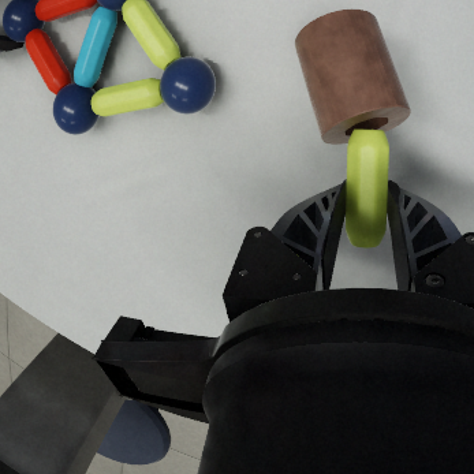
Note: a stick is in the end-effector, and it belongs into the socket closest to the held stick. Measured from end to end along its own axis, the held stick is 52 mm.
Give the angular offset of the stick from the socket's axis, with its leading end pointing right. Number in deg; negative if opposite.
20
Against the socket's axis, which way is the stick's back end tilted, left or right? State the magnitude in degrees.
20° left
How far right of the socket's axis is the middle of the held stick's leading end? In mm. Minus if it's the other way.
0
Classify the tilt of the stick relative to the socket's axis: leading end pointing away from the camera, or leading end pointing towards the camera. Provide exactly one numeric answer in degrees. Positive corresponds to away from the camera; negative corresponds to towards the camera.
-16
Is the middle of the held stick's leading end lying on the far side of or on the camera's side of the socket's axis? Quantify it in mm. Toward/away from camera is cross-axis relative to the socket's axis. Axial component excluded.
Can't tell exactly from this view: probably between 10 mm to the camera's side and 0 mm. A closer look or another angle would help.
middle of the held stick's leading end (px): (368, 129)
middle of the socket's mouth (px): (366, 126)
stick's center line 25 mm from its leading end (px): (367, 185)
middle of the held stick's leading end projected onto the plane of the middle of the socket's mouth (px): (367, 123)
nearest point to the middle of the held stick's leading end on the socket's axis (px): (368, 132)
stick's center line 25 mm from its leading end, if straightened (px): (386, 183)
